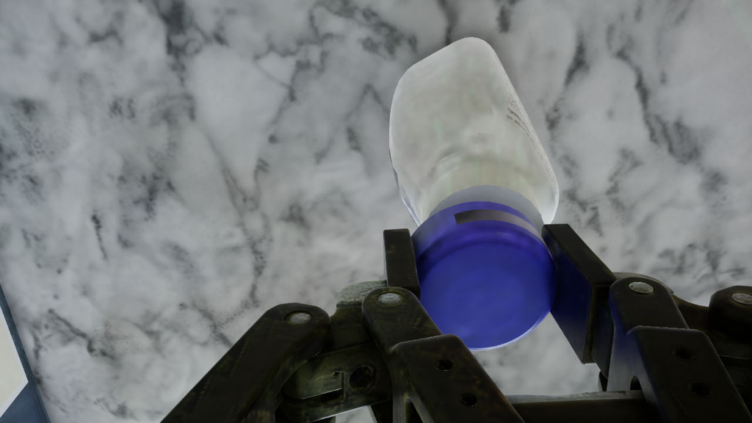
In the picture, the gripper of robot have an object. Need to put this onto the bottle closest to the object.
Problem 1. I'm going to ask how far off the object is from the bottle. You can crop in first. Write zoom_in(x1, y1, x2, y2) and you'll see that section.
zoom_in(310, 130, 570, 390)
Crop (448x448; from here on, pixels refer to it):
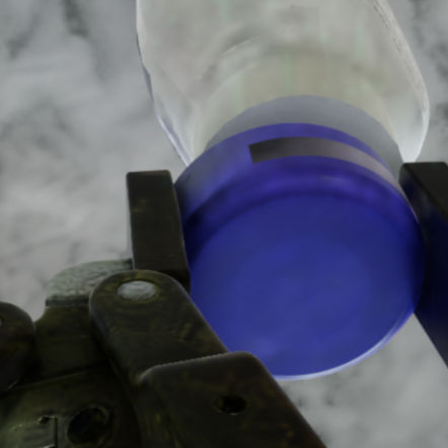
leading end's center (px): (280, 225)
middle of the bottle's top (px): (299, 189)
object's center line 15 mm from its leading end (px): (296, 279)
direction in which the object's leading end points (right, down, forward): [-0.03, -0.47, 0.88]
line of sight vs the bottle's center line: 30 degrees
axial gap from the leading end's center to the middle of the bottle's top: 10.3 mm
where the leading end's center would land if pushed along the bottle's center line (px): (276, 194)
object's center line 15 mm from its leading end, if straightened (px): (286, 277)

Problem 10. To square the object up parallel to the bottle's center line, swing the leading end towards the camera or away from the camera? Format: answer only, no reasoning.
away
